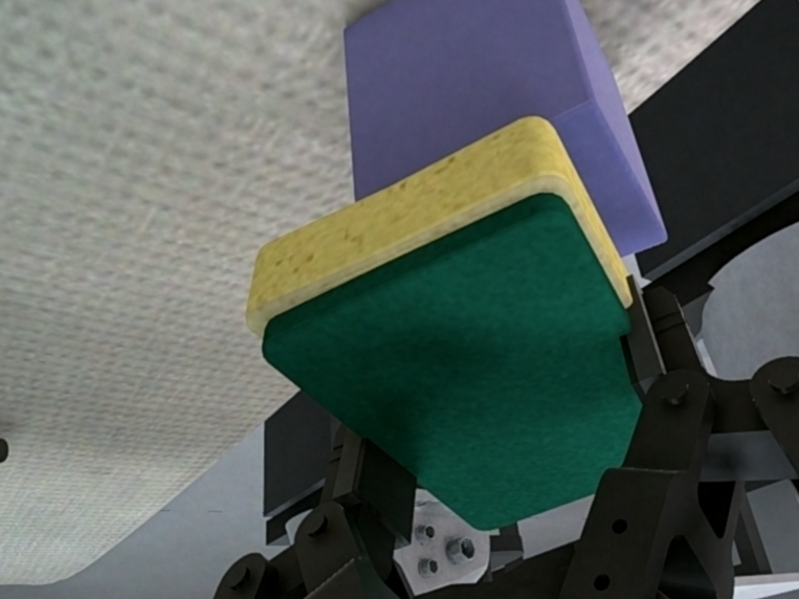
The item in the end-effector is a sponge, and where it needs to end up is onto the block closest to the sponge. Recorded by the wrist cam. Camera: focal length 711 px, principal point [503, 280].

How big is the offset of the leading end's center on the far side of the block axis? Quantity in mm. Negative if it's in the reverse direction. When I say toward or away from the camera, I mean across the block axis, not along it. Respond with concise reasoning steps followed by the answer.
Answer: Leading end at [495, 318], block at [522, 230]
Gap along the axis ≈ 29.6 mm
Pushed straight on, it lands at [478, 227]
Its miss has a component of 10.9 px nearer to the camera
Scale that way ≈ 1.97 px/mm
Offset = 10.9 / 1.97 = 5.5 mm
Answer: -5.5
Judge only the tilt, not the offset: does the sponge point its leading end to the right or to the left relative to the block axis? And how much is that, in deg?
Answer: 1 deg right
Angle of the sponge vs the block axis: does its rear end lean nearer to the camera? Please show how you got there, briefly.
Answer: If it were straight, the sponge would be seen about 63° from end-on
It's seen about 48° from end-on
Its rear end leans 63 - 48 = 15° nearer to the camera, so its leading end points further from the camera
Answer: yes
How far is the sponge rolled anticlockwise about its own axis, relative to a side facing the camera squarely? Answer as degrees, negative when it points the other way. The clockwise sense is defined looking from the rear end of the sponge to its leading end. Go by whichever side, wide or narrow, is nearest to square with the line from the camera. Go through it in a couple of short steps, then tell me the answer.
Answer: Across its leading end, its midline runs from [376, 368] to [625, 264]
Square to the camera, that would run from [356, 339] to [632, 299]
So it's rolled about 21° anticlockwise
Answer: 21
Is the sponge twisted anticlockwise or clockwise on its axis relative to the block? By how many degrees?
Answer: 1 deg clockwise
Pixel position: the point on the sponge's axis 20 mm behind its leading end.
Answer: [503, 379]
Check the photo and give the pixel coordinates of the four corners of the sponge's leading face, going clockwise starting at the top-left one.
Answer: [248, 248], [541, 104], [681, 371], [465, 452]
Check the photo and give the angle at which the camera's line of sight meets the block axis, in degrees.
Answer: 56
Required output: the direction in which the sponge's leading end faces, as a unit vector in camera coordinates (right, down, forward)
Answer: [-0.11, -0.70, 0.71]
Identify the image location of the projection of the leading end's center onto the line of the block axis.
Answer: [541, 319]
